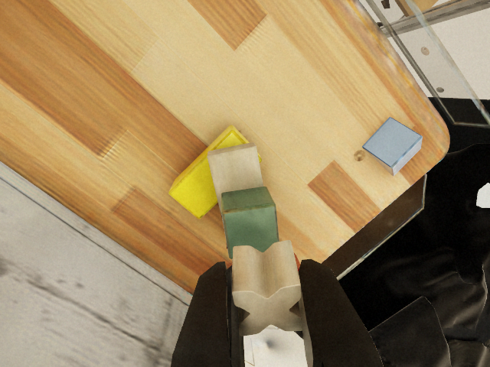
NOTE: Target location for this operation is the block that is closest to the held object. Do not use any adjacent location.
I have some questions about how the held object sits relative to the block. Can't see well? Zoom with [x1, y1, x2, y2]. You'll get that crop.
[150, 150, 350, 350]
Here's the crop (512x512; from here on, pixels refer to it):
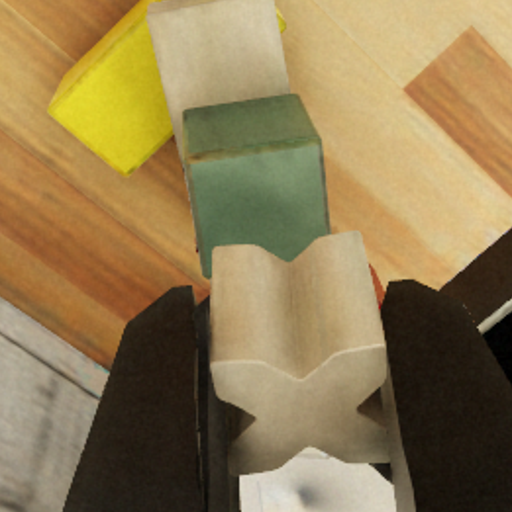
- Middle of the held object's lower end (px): (292, 292)
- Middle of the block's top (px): (261, 212)
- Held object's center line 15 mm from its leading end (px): (299, 362)
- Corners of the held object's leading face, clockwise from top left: (211, 244), (360, 228), (367, 337), (231, 350)
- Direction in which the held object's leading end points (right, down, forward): [-0.01, -0.46, 0.89]
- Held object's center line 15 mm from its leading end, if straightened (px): (307, 351)
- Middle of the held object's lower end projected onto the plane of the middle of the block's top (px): (272, 211)
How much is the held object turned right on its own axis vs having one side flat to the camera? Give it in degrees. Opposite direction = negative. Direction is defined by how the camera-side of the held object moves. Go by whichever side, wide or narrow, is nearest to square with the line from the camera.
-1
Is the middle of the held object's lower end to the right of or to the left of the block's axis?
Right
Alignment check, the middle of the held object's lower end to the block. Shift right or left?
Left
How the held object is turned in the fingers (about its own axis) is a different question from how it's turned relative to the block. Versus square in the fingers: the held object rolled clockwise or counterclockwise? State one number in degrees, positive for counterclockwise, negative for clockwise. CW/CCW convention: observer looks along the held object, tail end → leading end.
0
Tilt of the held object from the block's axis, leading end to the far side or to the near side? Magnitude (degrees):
Near side, 8 degrees
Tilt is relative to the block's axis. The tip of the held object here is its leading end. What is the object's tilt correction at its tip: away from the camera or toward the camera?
The tip needs 8° away from the camera.
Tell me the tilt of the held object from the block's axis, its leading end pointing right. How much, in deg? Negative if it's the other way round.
+6
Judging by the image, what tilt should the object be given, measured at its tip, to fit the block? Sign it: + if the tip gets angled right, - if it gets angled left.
-6°
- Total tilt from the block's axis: 10 degrees
